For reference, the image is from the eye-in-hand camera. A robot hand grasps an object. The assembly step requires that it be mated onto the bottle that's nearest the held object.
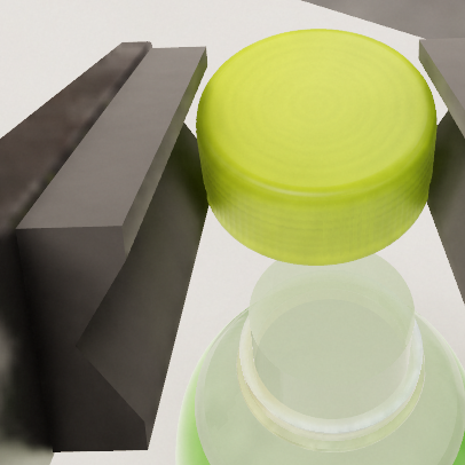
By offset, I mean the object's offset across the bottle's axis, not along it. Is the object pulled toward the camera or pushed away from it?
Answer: pushed

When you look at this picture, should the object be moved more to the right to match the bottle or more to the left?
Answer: right

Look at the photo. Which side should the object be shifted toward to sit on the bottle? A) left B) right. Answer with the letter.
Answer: B
